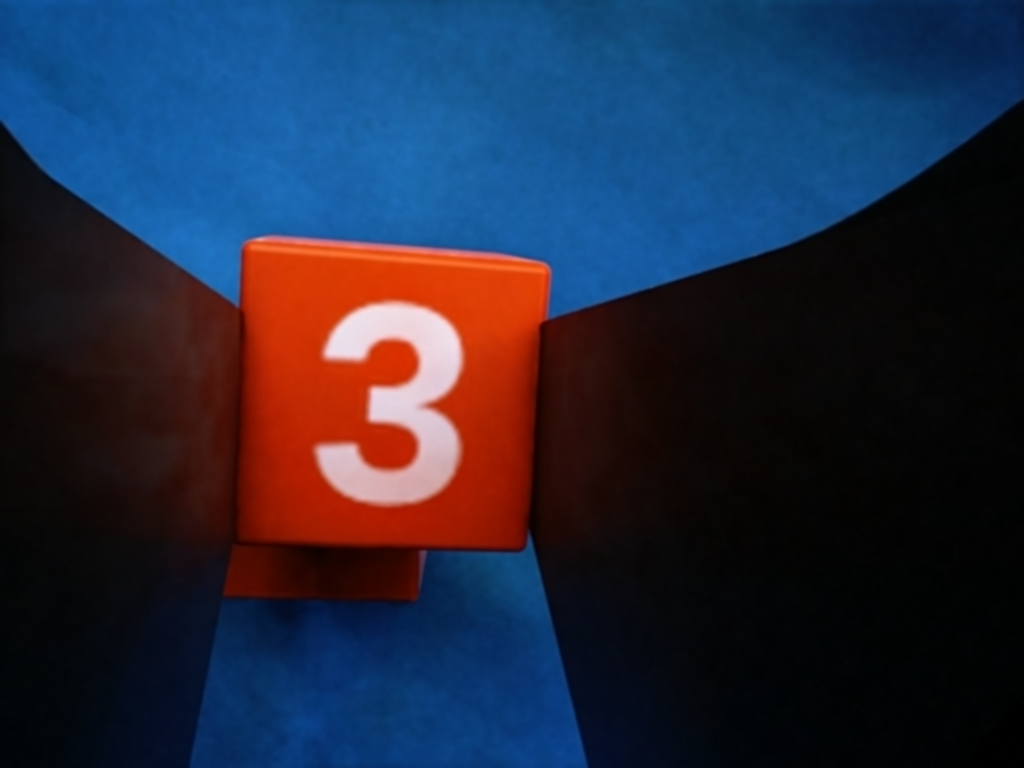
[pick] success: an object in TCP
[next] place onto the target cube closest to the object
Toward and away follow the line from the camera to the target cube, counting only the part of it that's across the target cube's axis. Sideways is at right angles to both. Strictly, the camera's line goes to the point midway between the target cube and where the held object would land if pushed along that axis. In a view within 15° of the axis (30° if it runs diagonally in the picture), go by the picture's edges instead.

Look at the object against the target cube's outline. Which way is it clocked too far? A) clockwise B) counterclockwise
A

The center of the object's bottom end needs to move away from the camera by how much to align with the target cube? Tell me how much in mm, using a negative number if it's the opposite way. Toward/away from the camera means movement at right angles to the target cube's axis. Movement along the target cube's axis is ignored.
22.2

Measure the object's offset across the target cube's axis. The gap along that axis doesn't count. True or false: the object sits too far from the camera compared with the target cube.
False

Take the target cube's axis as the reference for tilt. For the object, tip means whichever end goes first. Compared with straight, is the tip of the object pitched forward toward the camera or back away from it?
The tip is pitched back away from the camera.

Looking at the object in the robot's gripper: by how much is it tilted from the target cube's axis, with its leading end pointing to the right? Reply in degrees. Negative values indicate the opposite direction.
-6

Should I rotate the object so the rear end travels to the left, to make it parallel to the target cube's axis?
yes

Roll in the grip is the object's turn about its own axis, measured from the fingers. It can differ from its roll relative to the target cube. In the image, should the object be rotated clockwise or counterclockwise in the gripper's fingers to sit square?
counterclockwise
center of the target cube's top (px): x=308, y=499
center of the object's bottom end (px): x=379, y=363
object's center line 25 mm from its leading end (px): x=389, y=397
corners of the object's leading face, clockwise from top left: x=263, y=234, x=504, y=253, x=486, y=482, x=252, y=473
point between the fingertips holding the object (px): x=374, y=360
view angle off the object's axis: 8°
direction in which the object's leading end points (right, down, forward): [-0.17, -0.16, 0.97]
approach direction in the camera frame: [-0.01, -0.21, 0.98]
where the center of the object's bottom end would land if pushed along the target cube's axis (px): x=383, y=356
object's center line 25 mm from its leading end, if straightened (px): x=351, y=410
